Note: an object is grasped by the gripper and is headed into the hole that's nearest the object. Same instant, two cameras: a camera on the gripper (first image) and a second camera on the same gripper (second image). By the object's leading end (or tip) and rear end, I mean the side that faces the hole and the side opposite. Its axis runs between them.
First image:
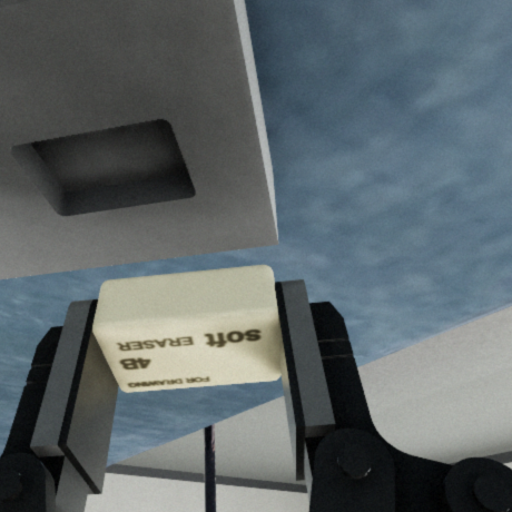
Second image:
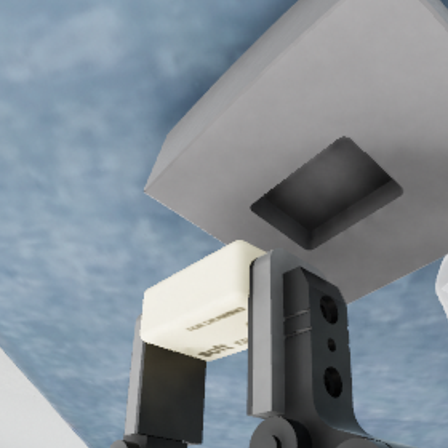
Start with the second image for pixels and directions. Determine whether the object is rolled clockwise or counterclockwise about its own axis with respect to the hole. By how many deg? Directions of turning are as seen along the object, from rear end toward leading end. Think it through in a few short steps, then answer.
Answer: Across its leading end, its midline runs from [185, 264] to [256, 295]
Matched to the hole, that would run from [183, 266] to [259, 294]
So it's rolled about 5° clockwise
Answer: clockwise, 5°
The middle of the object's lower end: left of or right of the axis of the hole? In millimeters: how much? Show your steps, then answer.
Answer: Leading end at [223, 280], hole at [325, 199]
Gap along the axis ≈ 32.4 mm
Pushed straight in, it lands at [240, 199]
Its miss has a component of 83.7 px left
Scale that way ≈ 3.27 px/mm
Offset = 83.7 / 3.27 = 25.6 mm
Answer: left, 25.6 mm
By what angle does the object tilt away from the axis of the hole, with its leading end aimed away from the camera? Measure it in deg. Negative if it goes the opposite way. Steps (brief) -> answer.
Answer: If it were straight, the object would be seen about 53° from end-on
It's seen about 63° from end-on
Its rear end leans 63 - 53 = 10° away from the camera, so its leading end points towards the camera
Answer: -10
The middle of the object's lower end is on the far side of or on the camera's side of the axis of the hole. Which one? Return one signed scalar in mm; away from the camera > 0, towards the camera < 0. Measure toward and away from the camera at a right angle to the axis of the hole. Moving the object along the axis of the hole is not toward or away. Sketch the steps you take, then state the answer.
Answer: The second image: leading end at [223, 280], hole at [325, 199]
The first image: leading end at [193, 305], hole at [107, 173]
Let g be the gap along the axis, d the offset away from the second image's camera, and s the offset to the right in the second image
s ≈ -25.6 mm
In the second image it looks 23.0 mm out along the axis: 0.67 g + 0.74 d + 0.09 s = 23.0
In the first image it looks 27.4 mm out along the axis: 0.73 g - 0.63 d - 0.27 s = 27.4
Solving: g = 32.3 mm, d = 4.9 mm
Answer: 4.9
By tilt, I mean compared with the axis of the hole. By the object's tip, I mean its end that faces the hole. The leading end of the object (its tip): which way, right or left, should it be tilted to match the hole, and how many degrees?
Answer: Right, 8°
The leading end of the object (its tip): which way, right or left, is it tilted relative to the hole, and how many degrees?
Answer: Left, 8°
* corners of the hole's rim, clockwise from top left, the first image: [5, 147], [168, 117], [197, 196], [60, 217]
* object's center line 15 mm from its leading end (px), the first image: [192, 355]
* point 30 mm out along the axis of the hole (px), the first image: [91, 269]
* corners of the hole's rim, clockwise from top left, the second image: [247, 208], [344, 133], [407, 192], [308, 252]
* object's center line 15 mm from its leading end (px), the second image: [221, 332]
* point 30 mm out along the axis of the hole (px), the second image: [321, 275]
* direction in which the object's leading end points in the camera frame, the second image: [0.04, -0.91, 0.40]
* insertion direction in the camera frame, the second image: [0.17, -0.81, 0.55]
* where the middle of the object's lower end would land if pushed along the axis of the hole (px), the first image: [196, 205]
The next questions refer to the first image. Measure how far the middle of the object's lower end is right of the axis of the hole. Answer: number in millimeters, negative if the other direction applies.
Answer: 24.6
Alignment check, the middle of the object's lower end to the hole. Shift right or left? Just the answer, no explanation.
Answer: left
